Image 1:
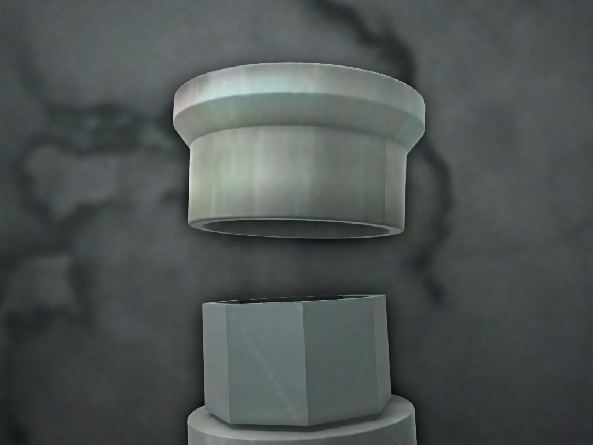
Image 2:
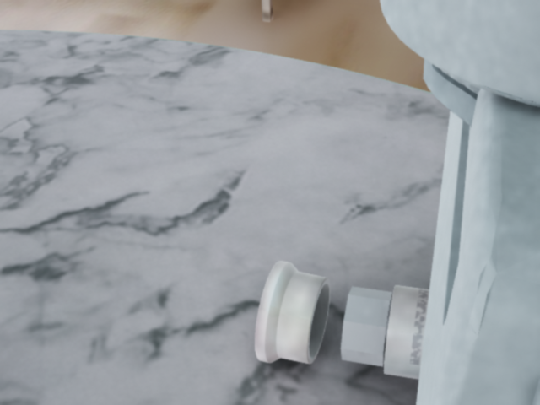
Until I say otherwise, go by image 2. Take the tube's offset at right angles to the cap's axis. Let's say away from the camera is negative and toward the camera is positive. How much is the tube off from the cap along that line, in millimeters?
+1 mm

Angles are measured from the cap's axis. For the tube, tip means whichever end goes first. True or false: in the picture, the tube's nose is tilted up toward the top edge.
False

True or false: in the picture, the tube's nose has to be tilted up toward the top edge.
True

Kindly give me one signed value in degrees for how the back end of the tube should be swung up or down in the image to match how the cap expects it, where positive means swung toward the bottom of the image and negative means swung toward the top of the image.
+3.5°

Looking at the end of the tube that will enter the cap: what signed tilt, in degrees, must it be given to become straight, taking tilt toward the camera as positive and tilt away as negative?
-2.9°

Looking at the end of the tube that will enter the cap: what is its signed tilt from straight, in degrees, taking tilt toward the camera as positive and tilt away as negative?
2.9°

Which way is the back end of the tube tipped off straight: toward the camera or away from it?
The back end is tipped away from the camera.

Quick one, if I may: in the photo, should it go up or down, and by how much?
Down, 1 mm
